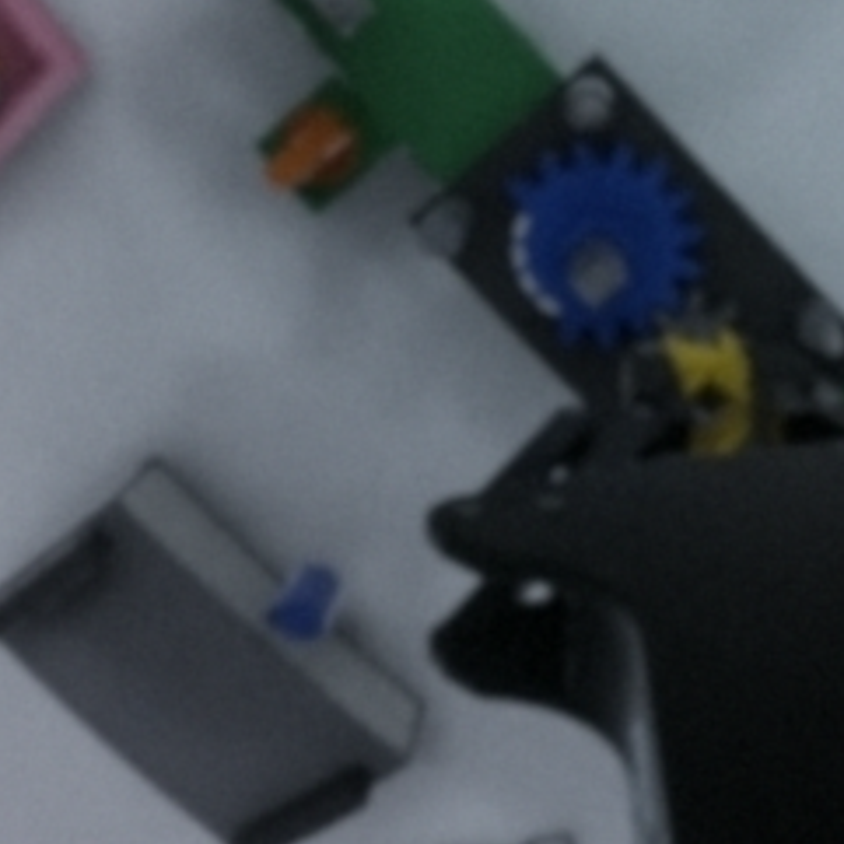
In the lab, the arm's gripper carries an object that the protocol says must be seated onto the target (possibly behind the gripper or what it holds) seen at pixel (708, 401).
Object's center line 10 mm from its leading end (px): [707, 409]
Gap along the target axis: 3.6 mm
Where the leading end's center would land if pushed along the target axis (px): [698, 393]

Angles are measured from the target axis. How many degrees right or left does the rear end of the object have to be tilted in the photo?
6° left.

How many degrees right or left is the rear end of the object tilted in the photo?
6° right.

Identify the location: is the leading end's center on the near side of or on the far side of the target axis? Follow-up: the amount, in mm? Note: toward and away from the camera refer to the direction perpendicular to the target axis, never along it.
Near side, 2.2 mm

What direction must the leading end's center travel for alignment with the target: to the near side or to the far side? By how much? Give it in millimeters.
Far side, 2.2 mm
